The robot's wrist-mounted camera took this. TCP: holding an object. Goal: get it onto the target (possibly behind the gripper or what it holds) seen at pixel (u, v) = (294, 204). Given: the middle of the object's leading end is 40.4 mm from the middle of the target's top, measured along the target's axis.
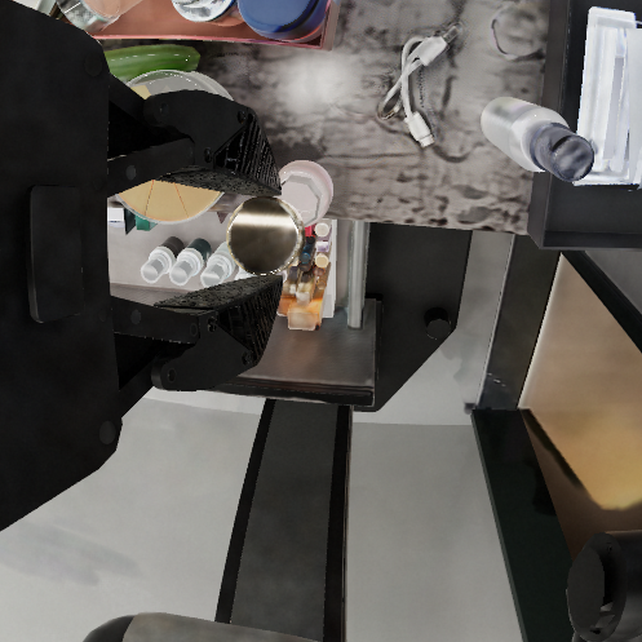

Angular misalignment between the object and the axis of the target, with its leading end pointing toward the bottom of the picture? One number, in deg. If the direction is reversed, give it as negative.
21
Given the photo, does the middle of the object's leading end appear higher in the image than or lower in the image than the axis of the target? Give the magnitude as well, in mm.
Lower, 1.3 mm
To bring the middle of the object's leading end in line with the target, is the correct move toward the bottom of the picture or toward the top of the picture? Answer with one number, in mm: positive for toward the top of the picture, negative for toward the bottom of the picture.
1.3
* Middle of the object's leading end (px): x=269, y=235
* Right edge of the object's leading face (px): x=306, y=233
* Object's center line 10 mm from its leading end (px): x=263, y=235
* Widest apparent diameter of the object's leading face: 76 px
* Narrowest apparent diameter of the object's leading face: 72 px
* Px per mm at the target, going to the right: 1.8
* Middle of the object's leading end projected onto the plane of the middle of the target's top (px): x=287, y=207
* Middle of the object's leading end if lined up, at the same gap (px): x=277, y=232
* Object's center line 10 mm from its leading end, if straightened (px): x=263, y=244
